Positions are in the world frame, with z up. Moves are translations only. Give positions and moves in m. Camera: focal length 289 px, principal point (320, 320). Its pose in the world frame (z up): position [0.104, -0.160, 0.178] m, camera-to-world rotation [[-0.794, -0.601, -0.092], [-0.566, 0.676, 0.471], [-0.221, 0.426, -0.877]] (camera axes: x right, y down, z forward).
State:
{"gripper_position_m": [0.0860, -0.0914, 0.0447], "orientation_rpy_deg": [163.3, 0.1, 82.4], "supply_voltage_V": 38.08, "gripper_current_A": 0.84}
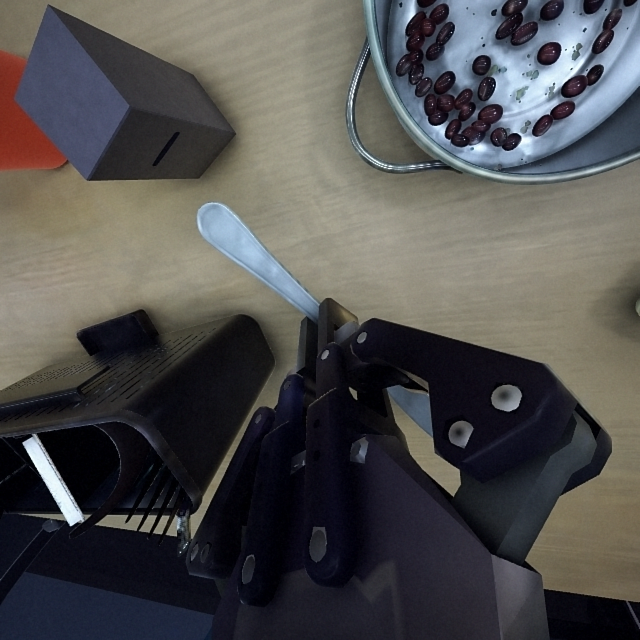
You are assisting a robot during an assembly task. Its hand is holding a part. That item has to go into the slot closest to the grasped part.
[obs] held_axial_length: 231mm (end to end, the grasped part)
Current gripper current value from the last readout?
0.84 A
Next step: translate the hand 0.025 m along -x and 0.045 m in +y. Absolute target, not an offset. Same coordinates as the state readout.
[0.0610, -0.0464, 0.0447]
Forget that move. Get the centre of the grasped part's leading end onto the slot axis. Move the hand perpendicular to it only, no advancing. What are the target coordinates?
[0.0857, -0.0925, 0.0369]
